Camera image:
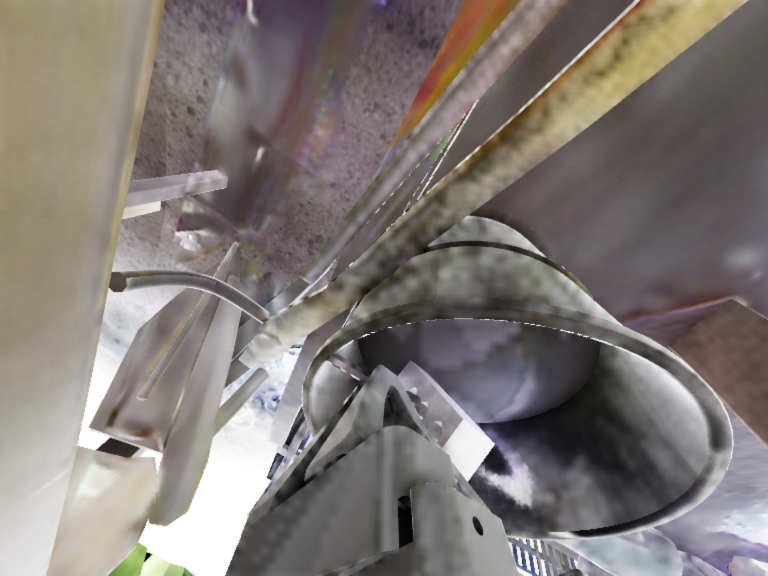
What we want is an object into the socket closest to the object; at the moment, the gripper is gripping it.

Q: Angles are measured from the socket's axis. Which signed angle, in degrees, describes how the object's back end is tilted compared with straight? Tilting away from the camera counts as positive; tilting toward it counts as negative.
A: -11°
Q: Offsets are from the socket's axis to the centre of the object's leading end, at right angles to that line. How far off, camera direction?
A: 8.0 mm too close to the camera.
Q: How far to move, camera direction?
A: 8.0 mm away from the camera.
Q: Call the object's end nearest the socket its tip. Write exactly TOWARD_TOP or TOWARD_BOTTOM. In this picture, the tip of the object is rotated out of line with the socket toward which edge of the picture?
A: TOWARD_TOP
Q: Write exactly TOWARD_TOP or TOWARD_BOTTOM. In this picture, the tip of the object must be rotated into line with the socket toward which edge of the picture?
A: TOWARD_BOTTOM
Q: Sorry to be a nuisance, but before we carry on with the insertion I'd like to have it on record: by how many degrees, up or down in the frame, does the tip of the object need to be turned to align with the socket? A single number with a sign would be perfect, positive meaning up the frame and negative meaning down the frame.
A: -6°
